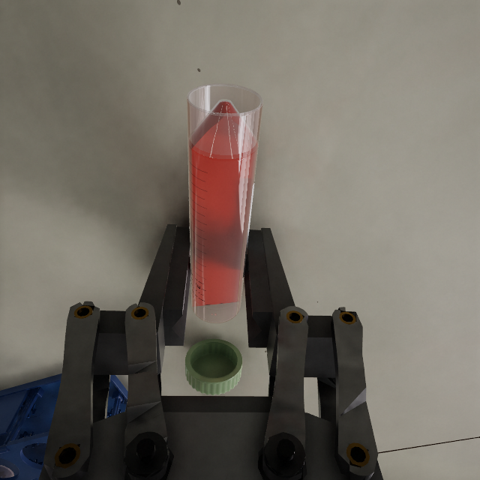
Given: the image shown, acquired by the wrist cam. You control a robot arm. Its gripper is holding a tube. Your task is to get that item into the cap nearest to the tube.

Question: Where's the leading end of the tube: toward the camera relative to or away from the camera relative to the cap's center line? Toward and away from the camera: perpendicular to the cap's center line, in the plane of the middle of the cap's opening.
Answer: away

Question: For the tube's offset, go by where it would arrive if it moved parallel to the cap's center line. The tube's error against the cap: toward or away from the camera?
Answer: Away

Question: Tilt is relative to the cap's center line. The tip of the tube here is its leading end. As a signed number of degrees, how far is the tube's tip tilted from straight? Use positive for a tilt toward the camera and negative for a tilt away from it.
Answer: -13°

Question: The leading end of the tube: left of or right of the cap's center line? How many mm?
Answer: 0 mm
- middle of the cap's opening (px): (213, 359)
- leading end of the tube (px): (216, 303)
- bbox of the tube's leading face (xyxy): [191, 284, 240, 323]
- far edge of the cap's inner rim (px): (214, 341)
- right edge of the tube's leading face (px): (240, 304)
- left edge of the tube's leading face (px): (191, 302)
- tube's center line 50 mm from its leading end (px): (219, 236)
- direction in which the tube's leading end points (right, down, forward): [-0.07, 0.73, 0.67]
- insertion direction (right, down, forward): [-0.07, 0.86, 0.50]
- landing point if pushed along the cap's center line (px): (213, 354)
